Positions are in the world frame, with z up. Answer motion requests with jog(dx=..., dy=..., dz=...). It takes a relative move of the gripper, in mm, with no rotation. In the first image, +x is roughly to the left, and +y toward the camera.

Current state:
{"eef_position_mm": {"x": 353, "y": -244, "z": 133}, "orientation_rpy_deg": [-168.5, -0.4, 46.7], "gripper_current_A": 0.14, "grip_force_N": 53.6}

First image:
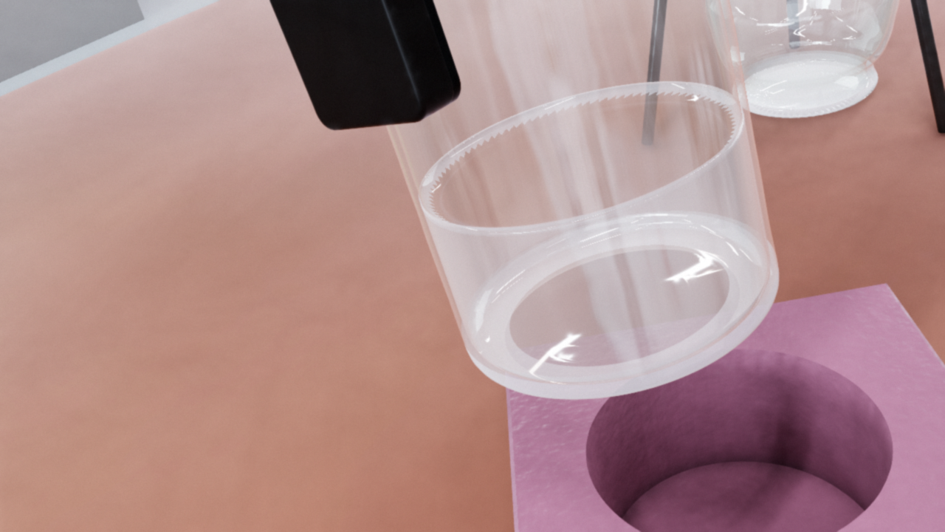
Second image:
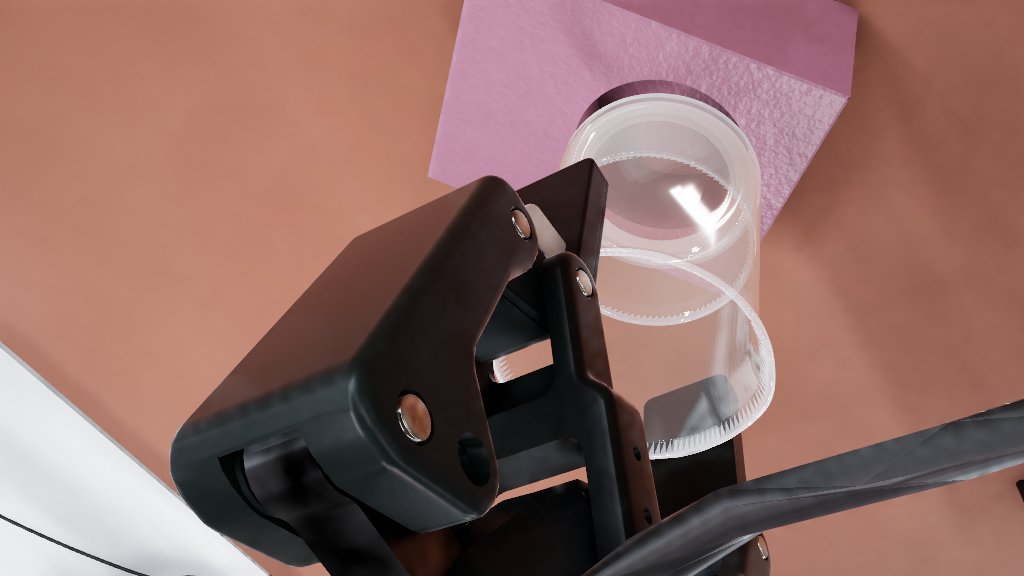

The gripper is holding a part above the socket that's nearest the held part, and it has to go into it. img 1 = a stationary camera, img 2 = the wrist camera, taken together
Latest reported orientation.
[-168.5, -0.4, 46.7]
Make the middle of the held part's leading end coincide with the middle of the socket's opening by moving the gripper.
jog(dx=-16, dy=1, dz=-32)
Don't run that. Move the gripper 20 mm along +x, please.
jog(dx=20, dy=0, dz=0)
